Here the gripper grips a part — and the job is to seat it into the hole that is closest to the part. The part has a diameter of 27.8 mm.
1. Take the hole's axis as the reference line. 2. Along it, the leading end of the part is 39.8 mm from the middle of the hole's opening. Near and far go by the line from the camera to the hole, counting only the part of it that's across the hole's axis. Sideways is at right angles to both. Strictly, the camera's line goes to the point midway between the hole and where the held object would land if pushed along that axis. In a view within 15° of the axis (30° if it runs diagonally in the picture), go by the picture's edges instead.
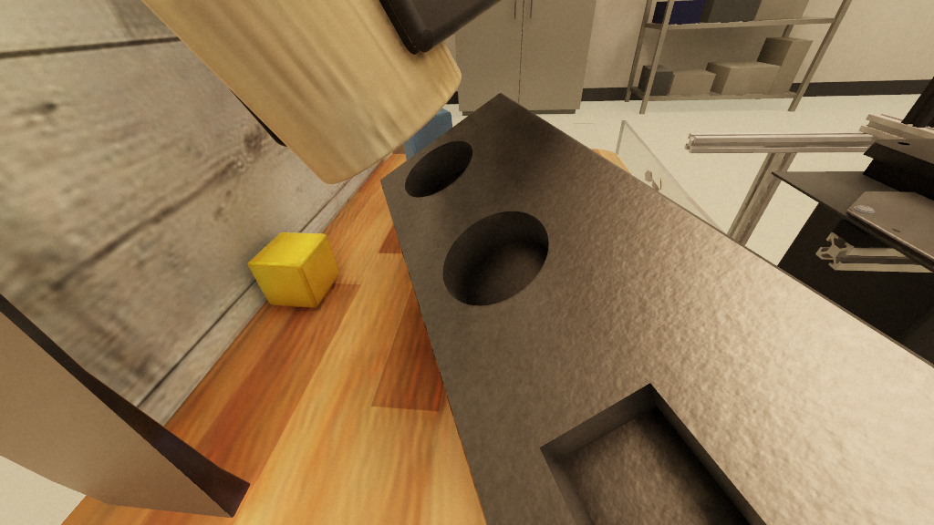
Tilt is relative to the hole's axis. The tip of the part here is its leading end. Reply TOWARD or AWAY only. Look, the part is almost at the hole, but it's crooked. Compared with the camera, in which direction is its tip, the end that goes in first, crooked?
TOWARD
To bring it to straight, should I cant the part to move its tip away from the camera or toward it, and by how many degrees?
Tip away from the camera, 8°
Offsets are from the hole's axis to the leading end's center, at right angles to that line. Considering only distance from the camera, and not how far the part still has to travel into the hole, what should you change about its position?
Move it farther from the camera
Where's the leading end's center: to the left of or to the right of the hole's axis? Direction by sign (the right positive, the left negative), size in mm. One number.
-1.4
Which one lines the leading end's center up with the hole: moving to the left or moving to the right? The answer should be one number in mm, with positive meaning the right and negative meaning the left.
1.4
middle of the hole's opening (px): (492, 254)
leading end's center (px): (390, 127)
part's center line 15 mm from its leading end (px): (318, 32)
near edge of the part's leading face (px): (402, 146)
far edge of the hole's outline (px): (470, 225)
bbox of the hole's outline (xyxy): [443, 211, 548, 305]
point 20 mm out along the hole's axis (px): (452, 199)
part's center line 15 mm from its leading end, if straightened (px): (319, 31)
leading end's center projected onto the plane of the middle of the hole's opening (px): (491, 263)
